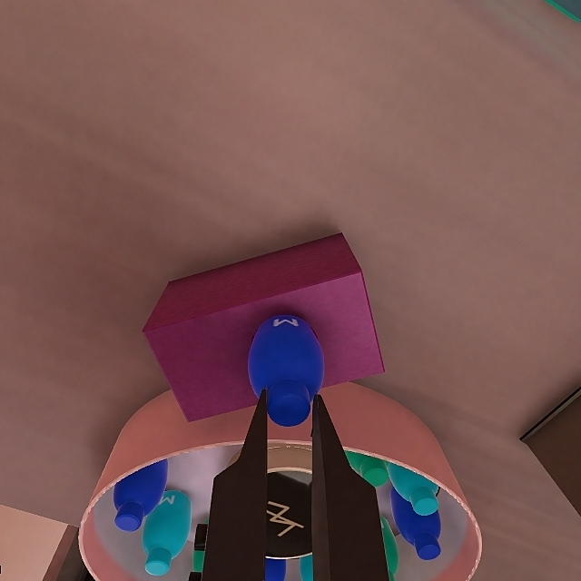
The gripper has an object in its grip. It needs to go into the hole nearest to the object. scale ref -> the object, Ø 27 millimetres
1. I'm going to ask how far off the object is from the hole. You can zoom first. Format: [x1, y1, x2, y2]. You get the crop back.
[160, 250, 350, 440]
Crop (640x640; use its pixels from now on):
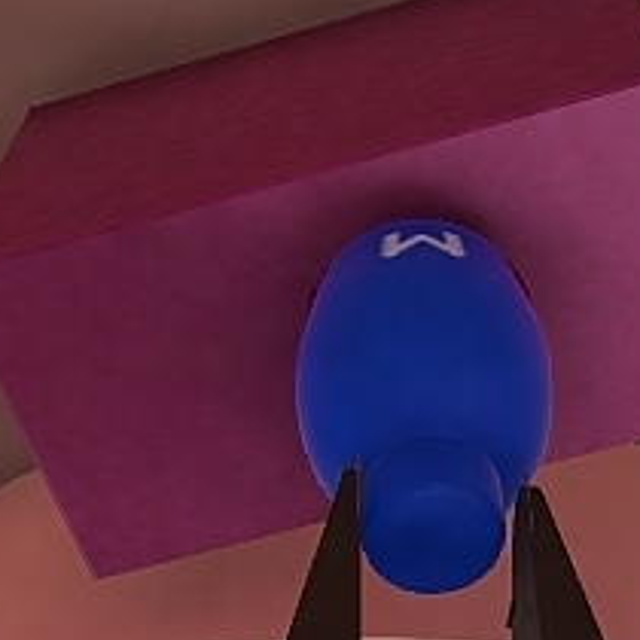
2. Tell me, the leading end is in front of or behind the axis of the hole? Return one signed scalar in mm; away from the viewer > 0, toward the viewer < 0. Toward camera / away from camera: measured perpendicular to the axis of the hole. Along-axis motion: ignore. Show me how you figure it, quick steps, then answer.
Leading end at (418, 302), hole at (420, 332)
Gap along the axis ≈ 1.2 mm
Pushed straight in, it lands at (418, 297)
Its miss has a component of 35.1 px toward the viewer
Scale that way ≈ 7.27 px/mm
Offset = 35.1 / 7.27 = 4.8 mm
Final answer: -4.8
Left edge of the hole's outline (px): (302, 339)
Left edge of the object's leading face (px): (318, 308)
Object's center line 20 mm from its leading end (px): (425, 404)
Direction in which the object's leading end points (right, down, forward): [-0.05, -0.42, 0.90]
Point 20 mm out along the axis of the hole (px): (426, 434)
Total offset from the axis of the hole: 4.8 mm
